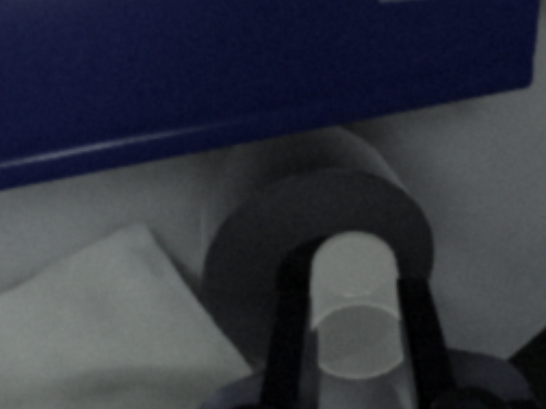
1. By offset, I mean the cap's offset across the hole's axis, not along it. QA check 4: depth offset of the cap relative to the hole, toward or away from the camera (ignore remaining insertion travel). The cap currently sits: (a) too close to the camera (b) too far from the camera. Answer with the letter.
a
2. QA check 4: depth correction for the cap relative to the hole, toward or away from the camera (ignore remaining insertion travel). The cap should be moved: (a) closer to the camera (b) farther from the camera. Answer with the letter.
b
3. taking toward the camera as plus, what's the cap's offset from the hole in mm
+4.5 mm
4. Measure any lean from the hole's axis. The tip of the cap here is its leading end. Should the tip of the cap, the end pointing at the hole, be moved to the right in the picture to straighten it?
No
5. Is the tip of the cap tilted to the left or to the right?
The tip is tilted to the right.
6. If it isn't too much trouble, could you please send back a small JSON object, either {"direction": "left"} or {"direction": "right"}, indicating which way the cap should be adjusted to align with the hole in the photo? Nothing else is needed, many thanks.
{"direction": "left"}
